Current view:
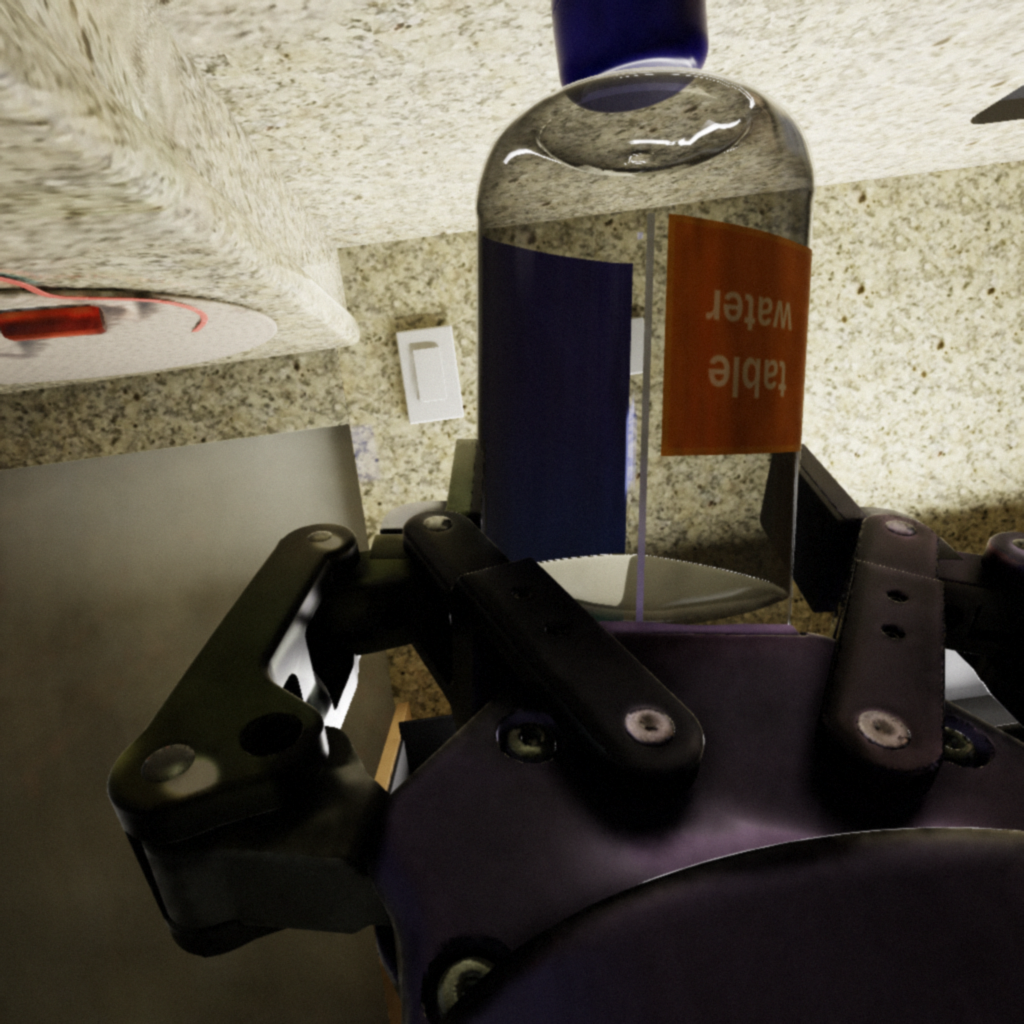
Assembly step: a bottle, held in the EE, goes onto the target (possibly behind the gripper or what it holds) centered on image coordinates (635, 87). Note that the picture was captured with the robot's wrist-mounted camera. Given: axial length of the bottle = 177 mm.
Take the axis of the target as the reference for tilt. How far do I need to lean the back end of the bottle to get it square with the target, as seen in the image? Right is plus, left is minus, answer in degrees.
8°
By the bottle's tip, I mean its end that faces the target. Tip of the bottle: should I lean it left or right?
Left.
